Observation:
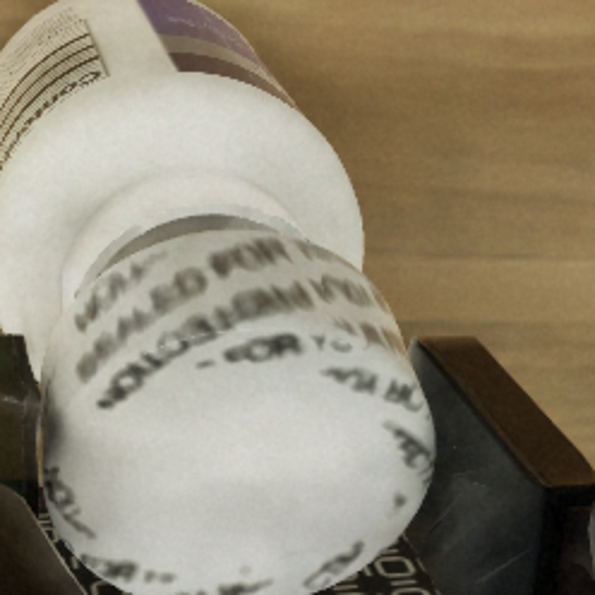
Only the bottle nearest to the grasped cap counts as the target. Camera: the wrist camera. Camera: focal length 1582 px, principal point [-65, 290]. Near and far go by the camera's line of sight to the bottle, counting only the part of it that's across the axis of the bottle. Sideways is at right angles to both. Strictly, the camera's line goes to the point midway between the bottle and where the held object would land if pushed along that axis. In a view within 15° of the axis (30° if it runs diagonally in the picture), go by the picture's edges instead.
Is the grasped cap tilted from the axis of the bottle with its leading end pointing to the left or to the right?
right

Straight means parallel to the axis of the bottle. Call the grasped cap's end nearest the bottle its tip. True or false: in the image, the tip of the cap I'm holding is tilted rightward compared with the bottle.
True

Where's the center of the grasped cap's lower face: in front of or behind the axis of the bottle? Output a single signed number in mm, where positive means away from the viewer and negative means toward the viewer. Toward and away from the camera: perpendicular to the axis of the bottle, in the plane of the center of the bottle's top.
+0.3

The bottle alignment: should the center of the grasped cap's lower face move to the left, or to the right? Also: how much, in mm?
0.0 mm

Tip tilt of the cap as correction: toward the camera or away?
As correction, the tip should be tilted 15° away from the camera.

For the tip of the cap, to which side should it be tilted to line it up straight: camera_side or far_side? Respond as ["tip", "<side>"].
["tip", "far_side"]
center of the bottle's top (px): [205, 334]
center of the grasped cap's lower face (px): [218, 367]
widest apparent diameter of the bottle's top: 282 px
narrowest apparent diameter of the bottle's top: 252 px
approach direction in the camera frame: [0.00, -0.38, 0.93]
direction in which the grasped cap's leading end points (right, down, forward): [-0.01, -0.62, 0.79]
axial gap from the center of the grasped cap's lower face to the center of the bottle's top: 8.0 mm
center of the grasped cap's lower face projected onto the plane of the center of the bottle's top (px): [206, 337]
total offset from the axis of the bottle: 0.3 mm
